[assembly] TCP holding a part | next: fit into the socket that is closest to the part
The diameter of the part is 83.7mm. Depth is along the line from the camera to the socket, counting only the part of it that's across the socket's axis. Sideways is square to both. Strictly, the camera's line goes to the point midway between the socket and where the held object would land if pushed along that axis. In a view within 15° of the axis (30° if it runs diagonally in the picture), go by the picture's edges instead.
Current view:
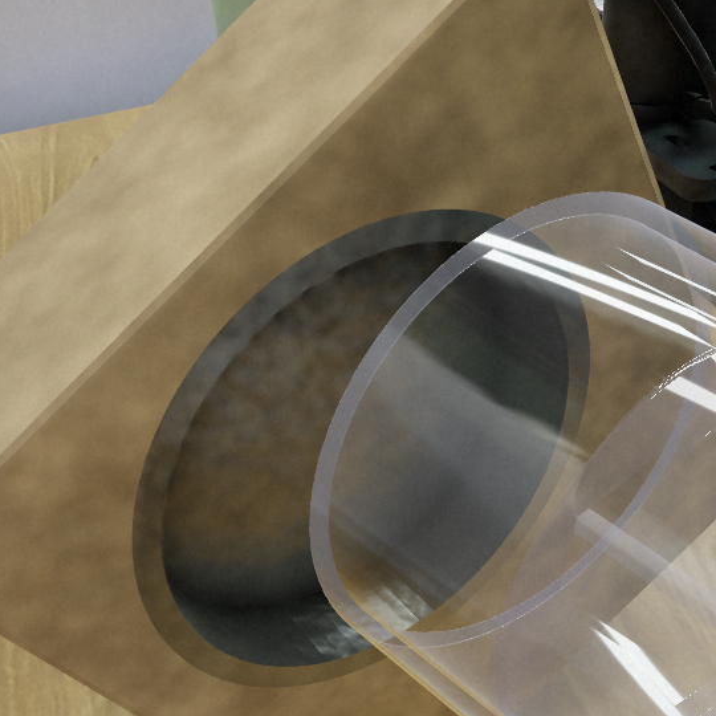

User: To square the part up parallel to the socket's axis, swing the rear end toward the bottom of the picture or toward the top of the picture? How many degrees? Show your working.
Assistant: Leading end at (523, 443)
30 mm back along its center line: (667, 539)
If it were straight, that would be at (665, 541)
The difference has a component of 3.5 px toward the top of the picture
At about 7.1 px/mm, that's 3.5 / 7.1 = 0.5 mm
Its rear end leans asin(0.5 / 30) = 1° that way, so its leading end points toward the bottom of the picture
=> Down, 1°
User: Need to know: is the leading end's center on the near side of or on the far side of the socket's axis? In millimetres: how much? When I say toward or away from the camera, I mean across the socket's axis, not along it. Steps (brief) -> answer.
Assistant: Leading end at (523, 443), socket at (380, 475)
Gap along the axis ≈ 15.4 mm
Pushed straight in, it lands at (463, 402)
Its miss has a component of 19.1 px to the far side
Scale that way ≈ 3.69 px/mm
Offset = 19.1 / 3.69 = 5.2 mm
=> Far side, 5.2 mm
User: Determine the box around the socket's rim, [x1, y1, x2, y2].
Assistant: [161, 241, 568, 666]
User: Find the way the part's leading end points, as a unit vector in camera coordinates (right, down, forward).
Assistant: [-0.46, -0.48, 0.75]
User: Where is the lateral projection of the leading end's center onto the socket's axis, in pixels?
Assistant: (433, 521)
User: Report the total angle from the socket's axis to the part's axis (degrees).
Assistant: 1°
